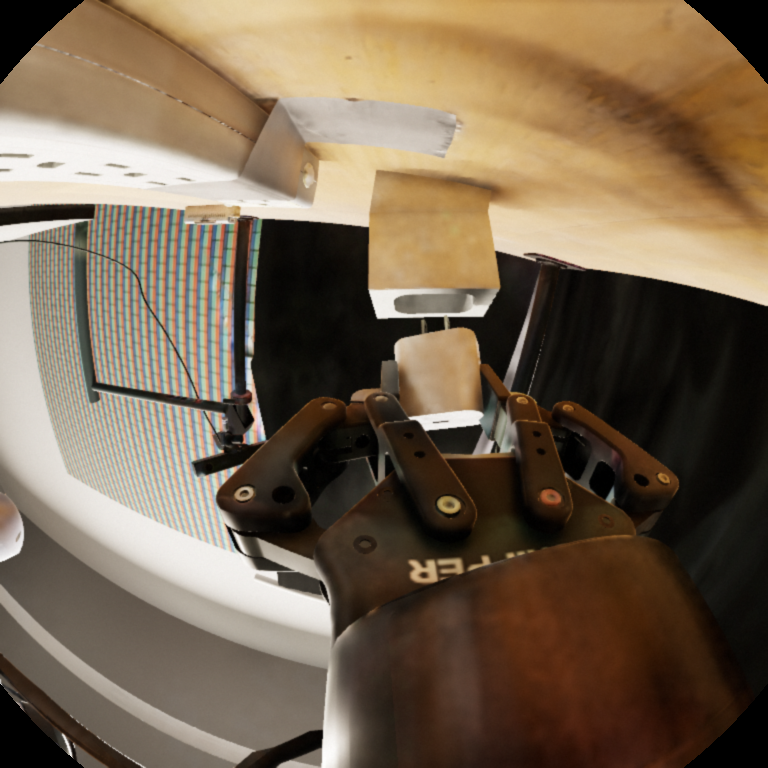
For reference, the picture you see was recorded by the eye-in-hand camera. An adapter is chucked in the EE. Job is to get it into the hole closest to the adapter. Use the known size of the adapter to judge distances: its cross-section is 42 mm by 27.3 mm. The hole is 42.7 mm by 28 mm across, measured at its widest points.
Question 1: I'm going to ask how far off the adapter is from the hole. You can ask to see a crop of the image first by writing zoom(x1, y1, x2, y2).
zoom(330, 240, 550, 460)
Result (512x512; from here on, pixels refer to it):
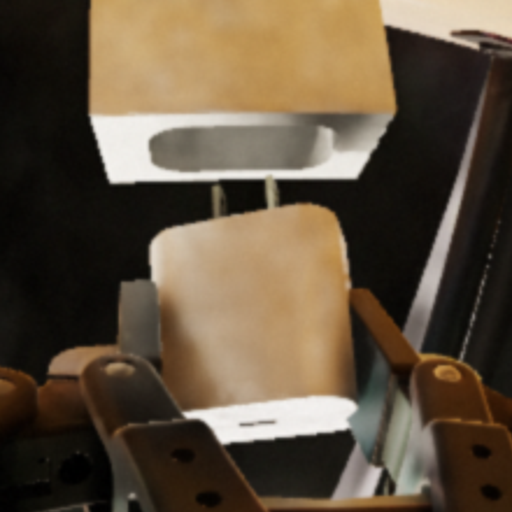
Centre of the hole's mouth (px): (243,149)
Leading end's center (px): (244,183)
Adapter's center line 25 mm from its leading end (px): (251,279)
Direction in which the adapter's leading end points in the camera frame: [0.01, -0.93, 0.38]
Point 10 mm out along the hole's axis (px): (245,191)
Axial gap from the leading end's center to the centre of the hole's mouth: 6 mm
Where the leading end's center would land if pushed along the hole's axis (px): (243,159)
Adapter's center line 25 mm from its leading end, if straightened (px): (249,288)

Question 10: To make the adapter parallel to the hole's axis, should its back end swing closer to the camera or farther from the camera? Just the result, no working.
Farther

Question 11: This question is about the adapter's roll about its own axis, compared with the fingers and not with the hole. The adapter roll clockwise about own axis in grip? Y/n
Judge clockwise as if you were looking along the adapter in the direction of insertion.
No

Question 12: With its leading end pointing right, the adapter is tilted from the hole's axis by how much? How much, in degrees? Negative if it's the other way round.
-1

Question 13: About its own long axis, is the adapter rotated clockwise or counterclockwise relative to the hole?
Counterclockwise

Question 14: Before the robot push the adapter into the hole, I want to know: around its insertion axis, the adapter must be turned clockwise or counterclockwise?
Clockwise

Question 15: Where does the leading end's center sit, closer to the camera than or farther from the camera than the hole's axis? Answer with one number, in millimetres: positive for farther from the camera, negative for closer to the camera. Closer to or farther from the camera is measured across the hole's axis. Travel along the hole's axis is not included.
6
